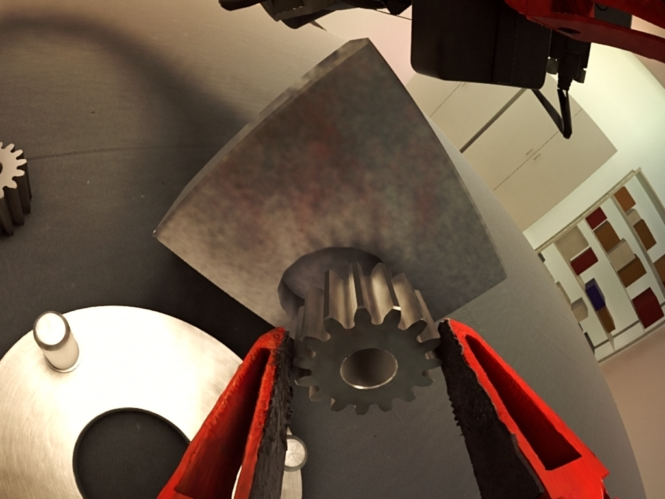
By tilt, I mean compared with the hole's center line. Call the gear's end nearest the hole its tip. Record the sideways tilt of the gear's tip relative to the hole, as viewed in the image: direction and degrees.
Right, 2°
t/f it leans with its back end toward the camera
true
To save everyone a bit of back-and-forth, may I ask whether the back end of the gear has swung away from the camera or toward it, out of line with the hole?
Toward
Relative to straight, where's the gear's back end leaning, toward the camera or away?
It's leaning toward the camera.
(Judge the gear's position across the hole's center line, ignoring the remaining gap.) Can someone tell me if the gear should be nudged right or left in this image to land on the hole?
It should be nudged left.
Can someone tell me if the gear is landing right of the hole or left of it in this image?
It's landing right of it.
